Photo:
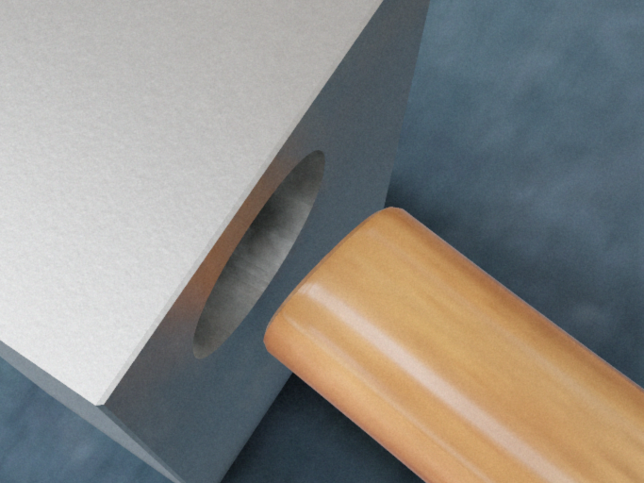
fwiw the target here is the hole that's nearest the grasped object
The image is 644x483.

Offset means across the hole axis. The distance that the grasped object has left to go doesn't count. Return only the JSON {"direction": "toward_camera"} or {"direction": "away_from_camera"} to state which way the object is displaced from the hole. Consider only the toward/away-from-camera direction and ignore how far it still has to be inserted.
{"direction": "away_from_camera"}
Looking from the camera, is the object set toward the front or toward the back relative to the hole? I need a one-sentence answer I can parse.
It is set toward the back.
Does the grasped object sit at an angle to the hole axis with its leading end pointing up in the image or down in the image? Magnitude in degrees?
11° up
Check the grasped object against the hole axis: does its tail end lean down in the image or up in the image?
Down
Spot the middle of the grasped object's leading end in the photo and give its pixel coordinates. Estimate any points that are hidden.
[323, 273]
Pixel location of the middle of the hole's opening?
[260, 257]
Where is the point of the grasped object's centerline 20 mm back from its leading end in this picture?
[440, 363]
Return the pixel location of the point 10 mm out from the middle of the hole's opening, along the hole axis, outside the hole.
[326, 290]
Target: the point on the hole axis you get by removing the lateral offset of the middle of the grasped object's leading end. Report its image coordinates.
[303, 279]
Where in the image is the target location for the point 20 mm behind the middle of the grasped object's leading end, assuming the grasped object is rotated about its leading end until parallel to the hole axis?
[458, 340]
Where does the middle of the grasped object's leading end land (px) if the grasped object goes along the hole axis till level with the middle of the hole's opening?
[283, 254]
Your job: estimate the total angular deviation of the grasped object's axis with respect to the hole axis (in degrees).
11
